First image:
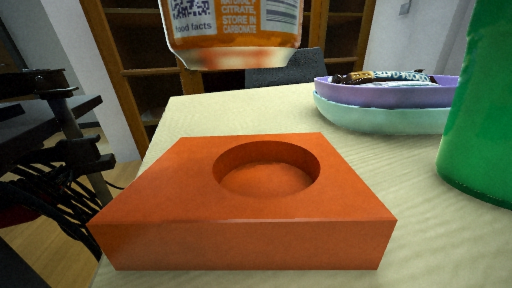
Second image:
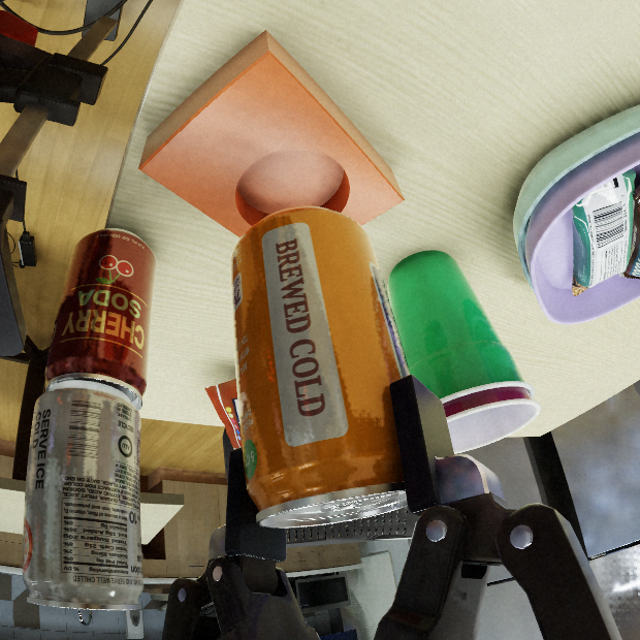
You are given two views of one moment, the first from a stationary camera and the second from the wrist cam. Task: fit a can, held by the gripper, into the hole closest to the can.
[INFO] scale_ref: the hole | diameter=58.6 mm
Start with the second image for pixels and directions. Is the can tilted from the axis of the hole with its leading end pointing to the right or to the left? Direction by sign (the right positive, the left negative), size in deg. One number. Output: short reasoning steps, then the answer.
Leading end at (299, 246)
50 mm back along its center line: (318, 352)
If it were straight, that would be at (315, 351)
The difference has a component of 1.9 px to the right
At about 2.88 px/mm, that's 1.9 / 2.88 = 0.7 mm
Its tail end leans asin(0.7 / 50) = 1° that way, so its leading end points to the left
=> -1
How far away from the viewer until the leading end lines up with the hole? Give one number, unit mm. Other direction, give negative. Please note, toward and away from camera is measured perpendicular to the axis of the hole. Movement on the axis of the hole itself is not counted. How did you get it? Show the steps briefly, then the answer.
The second image: leading end at (299, 246), hole at (293, 195)
The first image: leading end at (237, 67), hole at (265, 161)
Let g be the gap along the axis, d the offset away from the second image's camera, and s the offset to the right in the second image
s ≈ -0.9 mm
In the second image it looks 21.0 mm out along the axis: 0.64 g + 0.77 d = 21.0
In the first image it looks 45.2 mm out along the axis: 0.86 g - 0.27 d + 0.43 s = 45.2
Solving: g = 48.8 mm, d = -13.3 mm
=> 13.3
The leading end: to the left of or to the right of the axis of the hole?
Left
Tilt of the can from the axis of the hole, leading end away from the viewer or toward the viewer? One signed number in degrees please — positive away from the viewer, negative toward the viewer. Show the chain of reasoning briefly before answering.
Leading end at (299, 246)
50 mm back along its center line: (318, 352)
If it were straight, that would be at (315, 351)
The difference has a component of 1.8 px away from the viewer
At about 1.42 px/mm, that's 1.8 / 1.42 = 1.3 mm
Its tail end leans asin(1.3 / 50) = 1° that way, so its leading end points toward the viewer
=> -1
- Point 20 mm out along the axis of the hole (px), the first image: (264, 128)
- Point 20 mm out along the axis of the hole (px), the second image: (297, 222)
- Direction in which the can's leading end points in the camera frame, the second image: [-0.16, -0.84, 0.53]
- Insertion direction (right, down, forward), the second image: [-0.15, -0.82, 0.55]
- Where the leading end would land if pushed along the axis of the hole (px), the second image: (288, 175)
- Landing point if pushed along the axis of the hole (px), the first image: (245, 156)
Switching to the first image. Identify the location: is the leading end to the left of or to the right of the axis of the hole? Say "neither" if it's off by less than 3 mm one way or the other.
Left
